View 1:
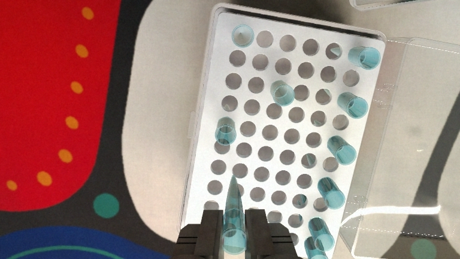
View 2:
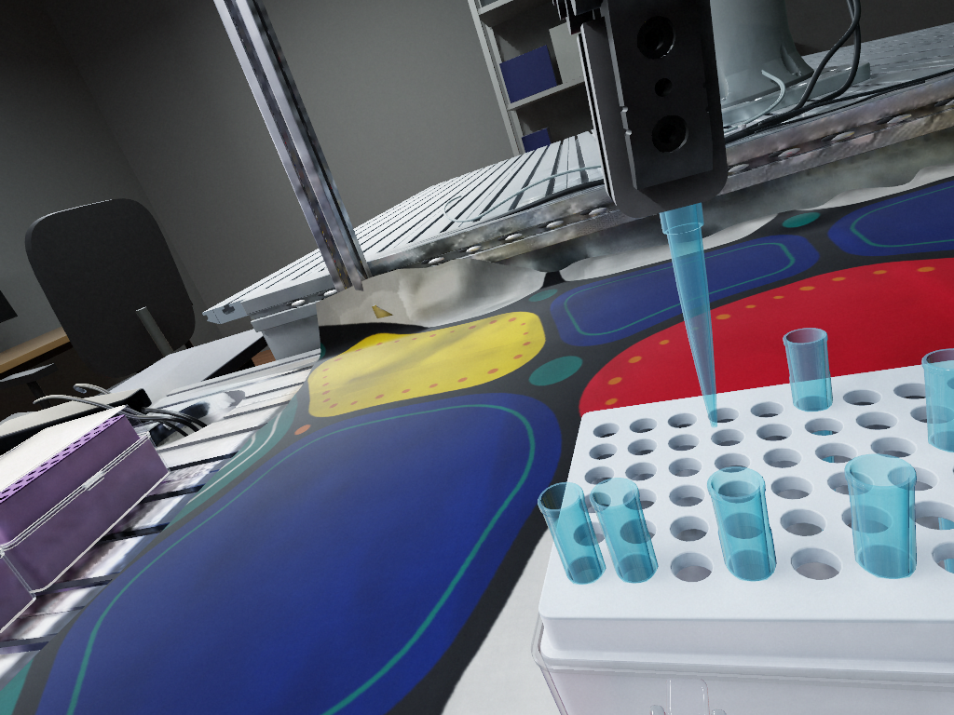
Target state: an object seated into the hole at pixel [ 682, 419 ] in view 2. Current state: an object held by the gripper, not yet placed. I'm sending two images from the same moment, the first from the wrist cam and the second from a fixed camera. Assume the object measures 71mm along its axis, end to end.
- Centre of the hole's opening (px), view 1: (214, 187)
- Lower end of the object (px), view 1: (233, 176)
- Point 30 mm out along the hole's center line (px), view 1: (212, 213)
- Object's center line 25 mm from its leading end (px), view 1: (233, 193)
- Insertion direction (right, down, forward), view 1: [0.00, -0.24, 0.97]
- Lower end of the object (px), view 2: (714, 426)
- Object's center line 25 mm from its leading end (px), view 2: (700, 338)
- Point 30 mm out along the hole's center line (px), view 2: (659, 321)
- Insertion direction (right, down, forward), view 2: [0.32, 0.88, 0.34]
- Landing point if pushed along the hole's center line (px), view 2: (715, 432)
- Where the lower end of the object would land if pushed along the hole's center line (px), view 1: (233, 174)
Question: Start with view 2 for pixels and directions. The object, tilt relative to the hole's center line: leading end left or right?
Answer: Left
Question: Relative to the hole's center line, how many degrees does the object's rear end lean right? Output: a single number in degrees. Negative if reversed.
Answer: 2
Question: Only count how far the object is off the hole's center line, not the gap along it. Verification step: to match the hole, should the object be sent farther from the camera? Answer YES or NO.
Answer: YES
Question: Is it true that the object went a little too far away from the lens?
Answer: No
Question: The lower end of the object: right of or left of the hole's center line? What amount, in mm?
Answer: 7 mm right
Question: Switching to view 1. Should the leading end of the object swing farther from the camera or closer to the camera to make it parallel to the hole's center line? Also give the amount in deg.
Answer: 3 degrees closer
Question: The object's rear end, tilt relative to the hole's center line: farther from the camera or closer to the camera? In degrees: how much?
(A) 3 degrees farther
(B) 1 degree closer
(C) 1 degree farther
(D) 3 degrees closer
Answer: D
